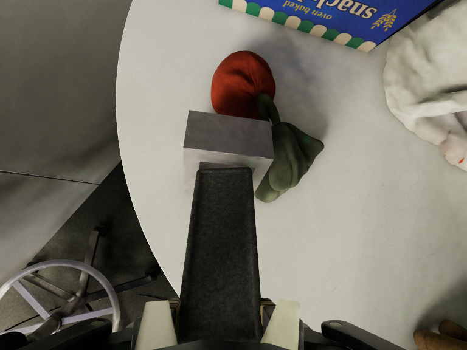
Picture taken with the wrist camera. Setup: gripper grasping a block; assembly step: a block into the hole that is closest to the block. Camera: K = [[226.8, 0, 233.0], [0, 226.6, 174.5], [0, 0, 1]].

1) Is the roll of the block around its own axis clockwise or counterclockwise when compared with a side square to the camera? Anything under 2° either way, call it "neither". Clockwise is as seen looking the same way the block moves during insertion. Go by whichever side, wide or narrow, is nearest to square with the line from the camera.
counterclockwise
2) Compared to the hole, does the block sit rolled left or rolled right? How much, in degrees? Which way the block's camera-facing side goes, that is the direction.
13.7° left
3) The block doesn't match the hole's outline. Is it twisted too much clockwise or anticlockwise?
anticlockwise
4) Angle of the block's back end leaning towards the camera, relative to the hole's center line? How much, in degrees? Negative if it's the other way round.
+7.9
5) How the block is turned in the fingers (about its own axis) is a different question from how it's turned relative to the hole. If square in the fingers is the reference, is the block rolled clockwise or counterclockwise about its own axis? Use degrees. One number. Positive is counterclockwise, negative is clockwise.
+6.1
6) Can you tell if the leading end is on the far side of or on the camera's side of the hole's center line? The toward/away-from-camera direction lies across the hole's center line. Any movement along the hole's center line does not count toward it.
camera's side
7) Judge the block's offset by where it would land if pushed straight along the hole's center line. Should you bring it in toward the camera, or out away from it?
Out away from it
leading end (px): (225, 178)
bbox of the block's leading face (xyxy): [198, 165, 250, 188]
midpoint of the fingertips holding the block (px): (219, 316)
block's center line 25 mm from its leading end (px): (225, 201)
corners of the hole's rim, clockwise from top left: (199, 161), (256, 167), (247, 185), (197, 180)
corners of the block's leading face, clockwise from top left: (198, 167), (250, 165), (250, 187), (204, 188)
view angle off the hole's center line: 58.5°
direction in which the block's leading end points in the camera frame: [0.00, -0.77, 0.63]
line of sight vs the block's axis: 51.5°
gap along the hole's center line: 6 mm
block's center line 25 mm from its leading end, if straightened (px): (225, 203)
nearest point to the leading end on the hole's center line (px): (225, 179)
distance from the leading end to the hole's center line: 3 mm
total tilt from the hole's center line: 7.9°
